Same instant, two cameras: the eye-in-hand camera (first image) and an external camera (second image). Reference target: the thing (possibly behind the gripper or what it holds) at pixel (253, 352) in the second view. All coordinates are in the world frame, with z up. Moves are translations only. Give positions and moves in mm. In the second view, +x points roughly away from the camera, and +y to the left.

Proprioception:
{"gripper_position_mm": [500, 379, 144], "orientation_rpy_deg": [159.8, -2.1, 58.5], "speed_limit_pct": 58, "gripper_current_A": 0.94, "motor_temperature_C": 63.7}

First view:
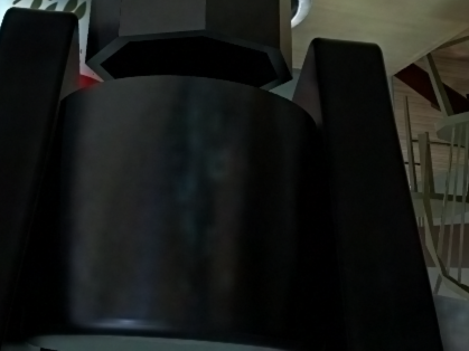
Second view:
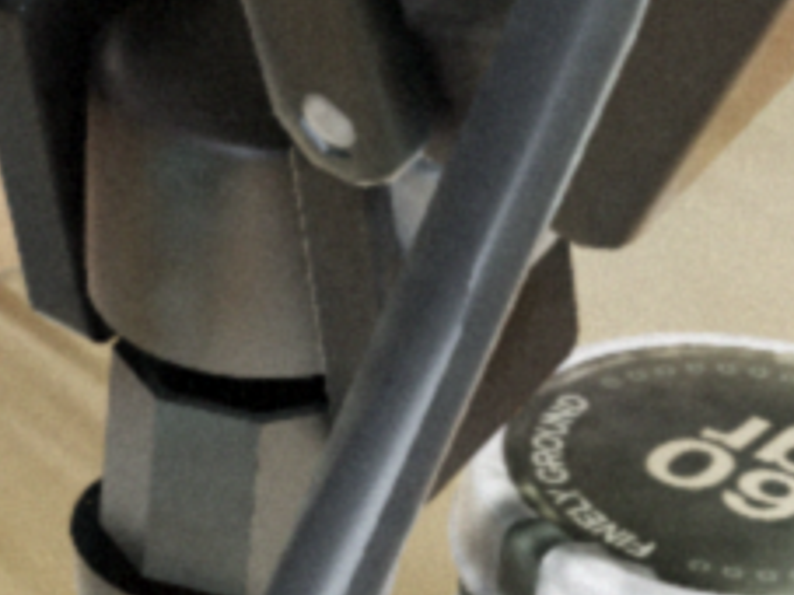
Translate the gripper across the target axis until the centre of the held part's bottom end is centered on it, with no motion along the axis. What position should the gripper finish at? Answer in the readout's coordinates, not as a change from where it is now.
[501, 379, 144]
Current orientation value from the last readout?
[159.8, -2.1, 58.5]
